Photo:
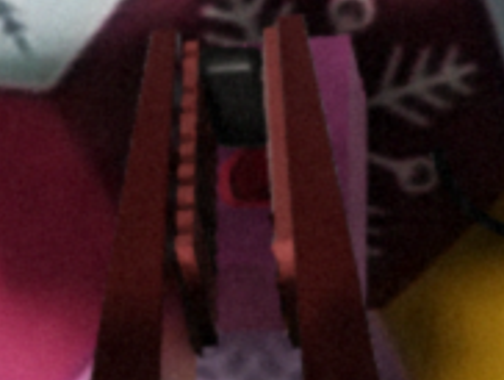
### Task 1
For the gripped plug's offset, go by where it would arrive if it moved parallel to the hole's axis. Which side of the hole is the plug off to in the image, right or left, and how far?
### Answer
Left, 2 mm

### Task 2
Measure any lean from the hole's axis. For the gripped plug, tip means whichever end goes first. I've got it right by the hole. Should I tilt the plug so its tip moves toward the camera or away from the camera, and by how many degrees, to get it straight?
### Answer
Tip away from the camera, 3°

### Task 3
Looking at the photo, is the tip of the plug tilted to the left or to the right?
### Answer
To the left.

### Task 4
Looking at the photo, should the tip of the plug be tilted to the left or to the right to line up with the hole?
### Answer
To the right.

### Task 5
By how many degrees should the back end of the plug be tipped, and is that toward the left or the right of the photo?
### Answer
7°, toward the left.
